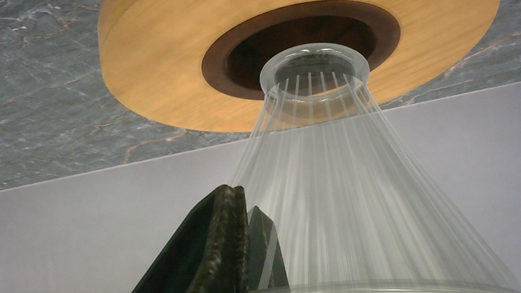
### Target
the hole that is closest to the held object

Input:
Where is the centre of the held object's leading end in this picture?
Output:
x=314, y=73

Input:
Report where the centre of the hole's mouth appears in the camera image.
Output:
x=301, y=57

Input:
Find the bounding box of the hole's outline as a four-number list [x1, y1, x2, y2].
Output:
[226, 16, 376, 91]

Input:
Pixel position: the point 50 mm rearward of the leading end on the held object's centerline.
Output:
x=328, y=227

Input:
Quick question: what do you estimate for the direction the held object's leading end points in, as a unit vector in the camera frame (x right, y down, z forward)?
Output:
[-0.04, -0.89, 0.46]

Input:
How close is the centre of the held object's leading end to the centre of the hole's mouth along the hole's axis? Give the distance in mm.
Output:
5.1 mm

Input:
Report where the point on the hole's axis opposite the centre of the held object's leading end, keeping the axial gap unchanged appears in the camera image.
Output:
x=304, y=72

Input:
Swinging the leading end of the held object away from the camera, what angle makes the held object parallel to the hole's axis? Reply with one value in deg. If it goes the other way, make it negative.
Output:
-8

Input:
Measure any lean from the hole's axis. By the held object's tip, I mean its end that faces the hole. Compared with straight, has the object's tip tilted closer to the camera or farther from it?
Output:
Farther from the camera.

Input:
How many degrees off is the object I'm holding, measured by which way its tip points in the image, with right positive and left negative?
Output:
6°

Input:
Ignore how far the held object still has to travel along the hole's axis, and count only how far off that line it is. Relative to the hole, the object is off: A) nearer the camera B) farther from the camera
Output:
B

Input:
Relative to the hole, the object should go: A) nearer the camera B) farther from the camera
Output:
A
